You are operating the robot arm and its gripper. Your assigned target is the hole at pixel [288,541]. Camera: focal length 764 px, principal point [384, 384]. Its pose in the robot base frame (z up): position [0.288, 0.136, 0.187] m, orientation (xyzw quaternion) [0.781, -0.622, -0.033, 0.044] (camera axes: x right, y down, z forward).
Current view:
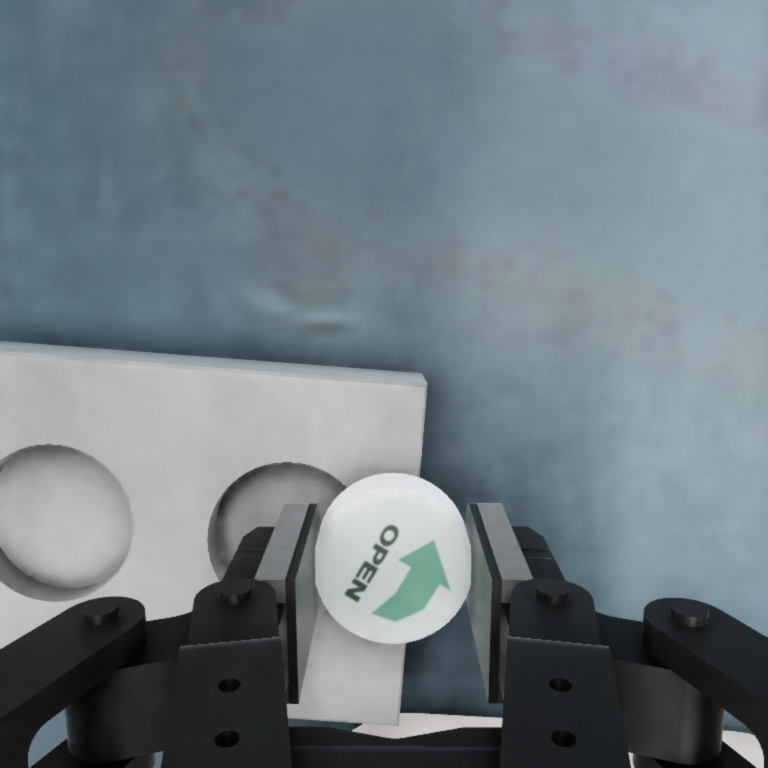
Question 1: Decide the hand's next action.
Shift the grasped part 22.6 mm left and 4.2 mm away from the camera. Then push it straight in.

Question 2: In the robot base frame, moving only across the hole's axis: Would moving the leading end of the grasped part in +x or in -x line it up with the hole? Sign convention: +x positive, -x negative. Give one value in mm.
-5.5

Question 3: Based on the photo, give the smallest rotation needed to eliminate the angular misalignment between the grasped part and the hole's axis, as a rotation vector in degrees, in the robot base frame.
[1, -1, 0]

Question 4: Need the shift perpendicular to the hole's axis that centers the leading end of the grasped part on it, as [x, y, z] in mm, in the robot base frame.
[-5.5, 22.3, 0.0]

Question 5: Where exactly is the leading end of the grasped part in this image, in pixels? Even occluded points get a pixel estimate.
[392, 546]

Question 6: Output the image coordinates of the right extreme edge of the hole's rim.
[367, 554]

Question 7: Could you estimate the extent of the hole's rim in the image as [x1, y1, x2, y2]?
[207, 462, 368, 618]

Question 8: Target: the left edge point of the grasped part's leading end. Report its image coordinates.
[318, 534]

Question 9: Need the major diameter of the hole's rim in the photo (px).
161 px

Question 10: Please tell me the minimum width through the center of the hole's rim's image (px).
155 px

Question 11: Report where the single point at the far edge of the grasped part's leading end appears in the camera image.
[380, 618]

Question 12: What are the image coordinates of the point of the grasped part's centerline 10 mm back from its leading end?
[393, 561]

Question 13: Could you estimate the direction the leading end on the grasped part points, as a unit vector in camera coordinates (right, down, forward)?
[0.01, -0.09, 1.00]

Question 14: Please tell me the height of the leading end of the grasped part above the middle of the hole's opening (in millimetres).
4.7 mm

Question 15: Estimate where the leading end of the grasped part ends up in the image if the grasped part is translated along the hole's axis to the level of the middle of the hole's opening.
[392, 539]
